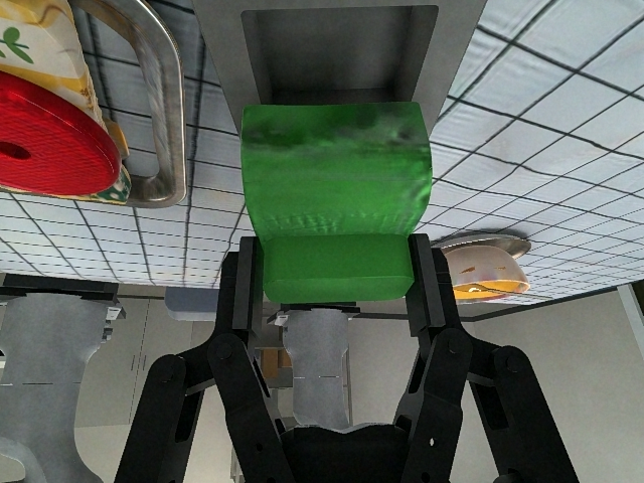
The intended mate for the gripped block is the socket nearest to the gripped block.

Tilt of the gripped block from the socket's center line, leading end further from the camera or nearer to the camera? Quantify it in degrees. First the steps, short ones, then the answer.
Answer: Leading end at [329, 161]
50 mm back along its center line: [335, 264]
If it were straight, that would be at [333, 269]
The difference has a component of 3.9 px nearer to the camera
At about 0.81 px/mm, that's 3.9 / 0.81 = 4.8 mm
Its tail end leans asin(4.8 / 50) = 6° that way, so its leading end points further from the camera
So: Further, 6°
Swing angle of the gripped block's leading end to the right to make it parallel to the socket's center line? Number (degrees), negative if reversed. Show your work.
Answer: Leading end at [329, 161]
50 mm back along its center line: [335, 264]
If it were straight, that would be at [333, 269]
The difference has a component of 2.0 px to the right
At about 2.64 px/mm, that's 2.0 / 2.64 = 0.8 mm
Its tail end leans asin(0.8 / 50) = 1° that way, so its leading end points to the left
So: 1
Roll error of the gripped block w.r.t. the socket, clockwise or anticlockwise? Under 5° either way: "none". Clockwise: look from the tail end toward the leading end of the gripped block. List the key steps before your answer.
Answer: Across its leading end, its midline runs from [256, 162] to [401, 159]
Matched to the socket, that would run from [256, 163] to [401, 158]
So it's rolled about 1° clockwise
So: none
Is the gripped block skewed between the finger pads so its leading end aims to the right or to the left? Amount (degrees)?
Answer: 0°
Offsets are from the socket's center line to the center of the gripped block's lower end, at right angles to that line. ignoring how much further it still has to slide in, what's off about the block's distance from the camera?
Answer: it's too far
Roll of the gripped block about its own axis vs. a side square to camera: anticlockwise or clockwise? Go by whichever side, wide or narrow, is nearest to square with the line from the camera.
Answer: Clockwise
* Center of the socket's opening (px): [336, 87]
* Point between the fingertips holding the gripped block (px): [333, 248]
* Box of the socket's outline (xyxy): [237, 4, 441, 140]
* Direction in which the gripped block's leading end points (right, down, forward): [-0.04, -0.88, 0.47]
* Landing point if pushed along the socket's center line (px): [327, 116]
